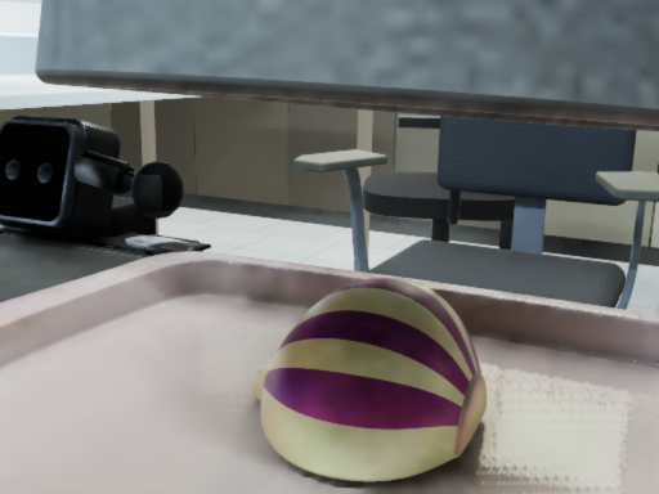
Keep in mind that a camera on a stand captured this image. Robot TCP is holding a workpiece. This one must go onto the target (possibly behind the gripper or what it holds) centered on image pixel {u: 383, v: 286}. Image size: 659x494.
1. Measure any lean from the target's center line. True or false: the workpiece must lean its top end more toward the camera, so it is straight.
True
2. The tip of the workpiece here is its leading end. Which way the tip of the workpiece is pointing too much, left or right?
It points too much to the left.
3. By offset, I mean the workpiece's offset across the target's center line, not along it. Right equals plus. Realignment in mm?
2 mm
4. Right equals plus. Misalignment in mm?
-2 mm
